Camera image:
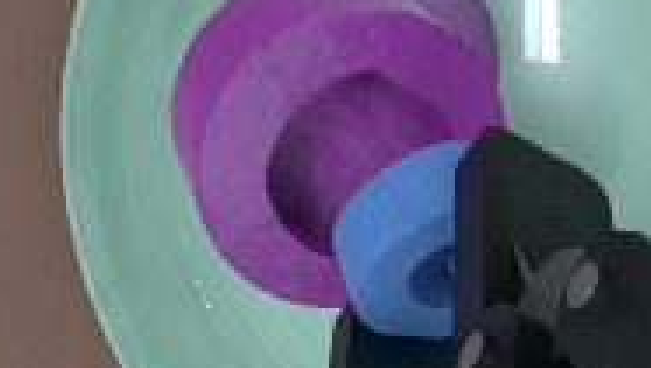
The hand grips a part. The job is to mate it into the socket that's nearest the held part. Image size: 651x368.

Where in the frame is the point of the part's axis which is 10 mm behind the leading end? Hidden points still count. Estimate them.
(450, 266)
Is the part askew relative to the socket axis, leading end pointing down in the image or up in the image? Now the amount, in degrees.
23.0° up
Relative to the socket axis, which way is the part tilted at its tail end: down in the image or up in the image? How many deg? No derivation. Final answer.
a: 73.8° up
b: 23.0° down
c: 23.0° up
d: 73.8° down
b
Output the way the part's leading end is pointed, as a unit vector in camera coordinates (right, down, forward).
[-0.32, -0.78, 0.54]
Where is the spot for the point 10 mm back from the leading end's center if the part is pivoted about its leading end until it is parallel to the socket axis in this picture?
(454, 245)
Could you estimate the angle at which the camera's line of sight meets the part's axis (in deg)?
53.5
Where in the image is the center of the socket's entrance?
(360, 169)
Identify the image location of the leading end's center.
(430, 216)
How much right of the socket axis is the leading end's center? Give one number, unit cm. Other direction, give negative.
0.52
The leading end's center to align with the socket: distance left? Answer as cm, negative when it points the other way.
0.52
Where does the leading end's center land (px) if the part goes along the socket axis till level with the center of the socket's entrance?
(390, 166)
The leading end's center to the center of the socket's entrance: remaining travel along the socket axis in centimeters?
1.95 cm
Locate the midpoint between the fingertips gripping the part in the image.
(465, 251)
